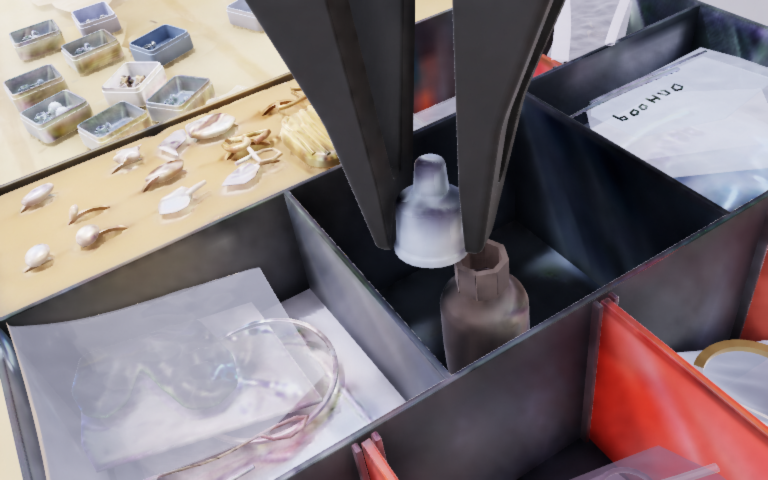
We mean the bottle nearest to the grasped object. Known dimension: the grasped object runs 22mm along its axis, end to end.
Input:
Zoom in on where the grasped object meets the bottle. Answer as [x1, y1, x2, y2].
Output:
[320, 70, 600, 350]
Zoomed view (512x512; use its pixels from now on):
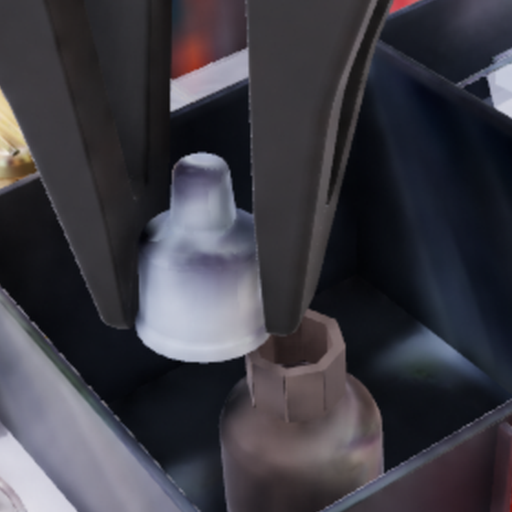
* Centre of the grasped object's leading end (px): (203, 326)
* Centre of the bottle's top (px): (294, 341)
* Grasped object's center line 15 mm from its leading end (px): (201, 215)
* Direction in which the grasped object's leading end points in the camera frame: [0.05, 0.86, 0.51]
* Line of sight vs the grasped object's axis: 59°
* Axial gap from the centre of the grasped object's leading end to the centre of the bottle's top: 0.006 m
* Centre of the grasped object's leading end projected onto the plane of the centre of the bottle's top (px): (207, 363)
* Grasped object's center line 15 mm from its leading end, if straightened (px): (192, 230)

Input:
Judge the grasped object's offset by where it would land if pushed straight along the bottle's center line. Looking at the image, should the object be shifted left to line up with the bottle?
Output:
No

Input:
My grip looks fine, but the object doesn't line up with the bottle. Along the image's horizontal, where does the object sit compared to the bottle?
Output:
To the left of it.

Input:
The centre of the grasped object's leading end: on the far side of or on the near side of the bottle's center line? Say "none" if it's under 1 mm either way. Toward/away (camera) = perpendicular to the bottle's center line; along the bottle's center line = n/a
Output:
Near side

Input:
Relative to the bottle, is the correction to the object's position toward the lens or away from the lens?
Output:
Away from the lens

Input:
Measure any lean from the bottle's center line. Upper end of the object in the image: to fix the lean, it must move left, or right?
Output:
left

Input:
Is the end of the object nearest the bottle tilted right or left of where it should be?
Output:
left

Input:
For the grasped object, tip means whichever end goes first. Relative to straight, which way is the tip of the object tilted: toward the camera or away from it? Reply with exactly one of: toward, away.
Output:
toward

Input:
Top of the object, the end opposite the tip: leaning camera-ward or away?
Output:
Away
